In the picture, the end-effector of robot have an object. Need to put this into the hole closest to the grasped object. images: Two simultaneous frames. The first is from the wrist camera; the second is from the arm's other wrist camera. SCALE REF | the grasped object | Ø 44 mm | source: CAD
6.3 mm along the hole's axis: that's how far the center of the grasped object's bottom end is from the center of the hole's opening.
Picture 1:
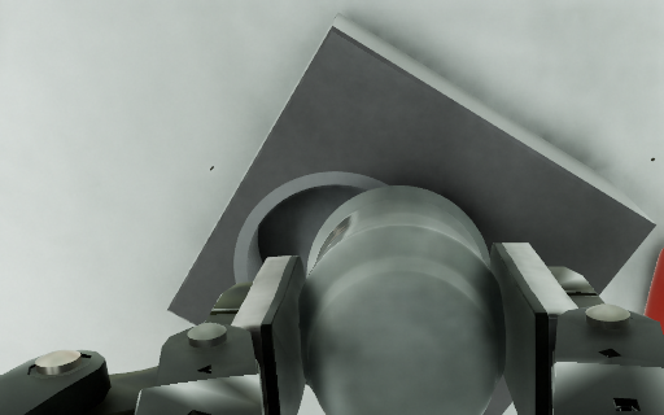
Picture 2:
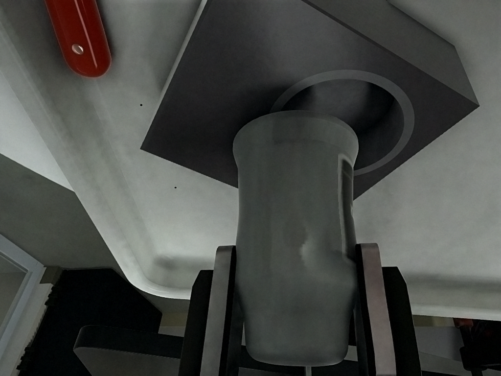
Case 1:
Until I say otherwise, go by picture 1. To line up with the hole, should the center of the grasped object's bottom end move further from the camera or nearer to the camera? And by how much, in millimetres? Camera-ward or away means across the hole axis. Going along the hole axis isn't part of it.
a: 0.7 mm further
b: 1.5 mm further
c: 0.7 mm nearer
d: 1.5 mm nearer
b

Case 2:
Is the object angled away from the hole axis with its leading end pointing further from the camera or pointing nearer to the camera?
further

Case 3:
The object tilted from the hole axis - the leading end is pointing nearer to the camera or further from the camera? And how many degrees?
further, 13°

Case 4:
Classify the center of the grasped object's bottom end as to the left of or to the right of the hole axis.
right

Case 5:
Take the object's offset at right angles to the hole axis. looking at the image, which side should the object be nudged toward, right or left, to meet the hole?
left
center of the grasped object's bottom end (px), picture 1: (398, 275)
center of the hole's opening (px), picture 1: (336, 270)
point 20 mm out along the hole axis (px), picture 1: (332, 307)
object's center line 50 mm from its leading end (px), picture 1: (400, 332)
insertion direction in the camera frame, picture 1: [0.04, -0.33, 0.94]
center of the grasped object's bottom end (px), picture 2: (294, 146)
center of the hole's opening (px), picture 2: (337, 131)
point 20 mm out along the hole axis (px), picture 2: (340, 173)
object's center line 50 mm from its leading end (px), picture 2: (295, 287)
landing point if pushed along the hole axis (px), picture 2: (294, 133)
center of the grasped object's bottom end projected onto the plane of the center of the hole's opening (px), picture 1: (397, 265)

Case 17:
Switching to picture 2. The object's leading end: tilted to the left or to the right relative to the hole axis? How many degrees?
left, 1°
